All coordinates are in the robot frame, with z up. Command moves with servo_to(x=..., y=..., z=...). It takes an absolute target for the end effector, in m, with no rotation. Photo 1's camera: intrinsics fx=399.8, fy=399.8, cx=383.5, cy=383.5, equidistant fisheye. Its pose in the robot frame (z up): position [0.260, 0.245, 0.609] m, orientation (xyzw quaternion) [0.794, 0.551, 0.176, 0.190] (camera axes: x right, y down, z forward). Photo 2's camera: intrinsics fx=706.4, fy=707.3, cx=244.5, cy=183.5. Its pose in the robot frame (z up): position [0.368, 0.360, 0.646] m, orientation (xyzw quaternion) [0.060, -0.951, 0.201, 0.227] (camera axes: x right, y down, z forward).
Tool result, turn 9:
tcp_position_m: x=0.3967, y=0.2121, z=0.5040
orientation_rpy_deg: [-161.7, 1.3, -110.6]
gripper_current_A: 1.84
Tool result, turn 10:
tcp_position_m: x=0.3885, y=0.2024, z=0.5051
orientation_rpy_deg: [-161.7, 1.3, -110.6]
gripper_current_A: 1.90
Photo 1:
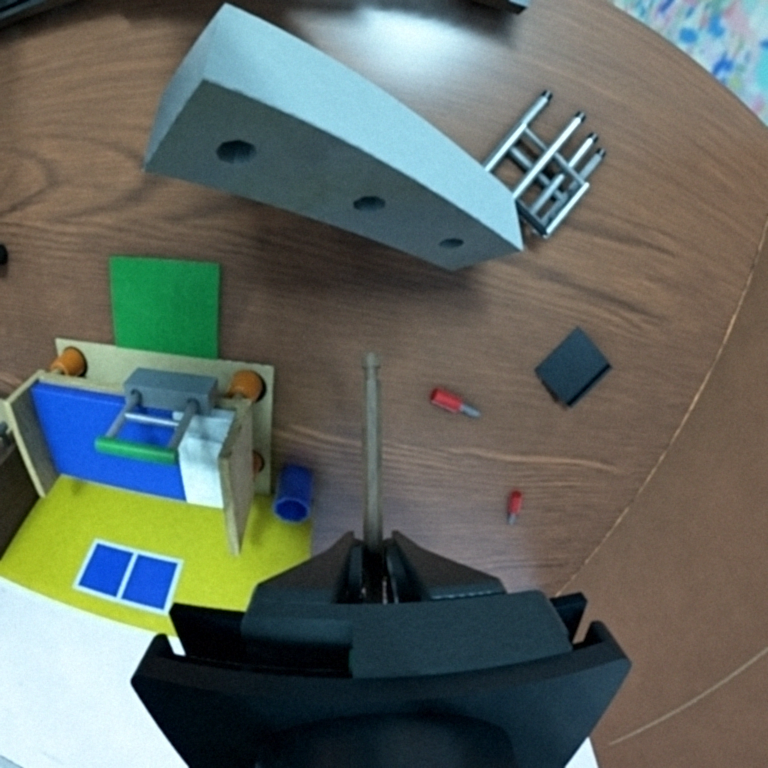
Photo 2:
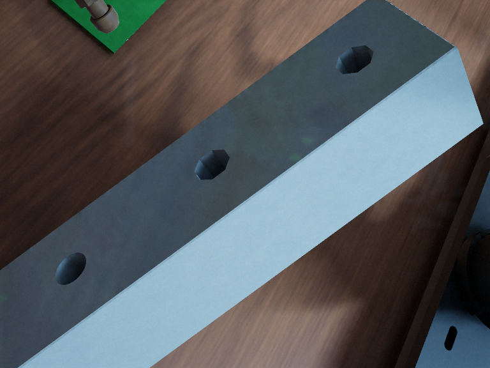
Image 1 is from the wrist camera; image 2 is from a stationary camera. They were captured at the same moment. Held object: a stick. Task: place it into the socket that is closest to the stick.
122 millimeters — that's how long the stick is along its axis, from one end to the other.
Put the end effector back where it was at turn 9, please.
servo_to(x=0.3967, y=0.2121, z=0.5040)
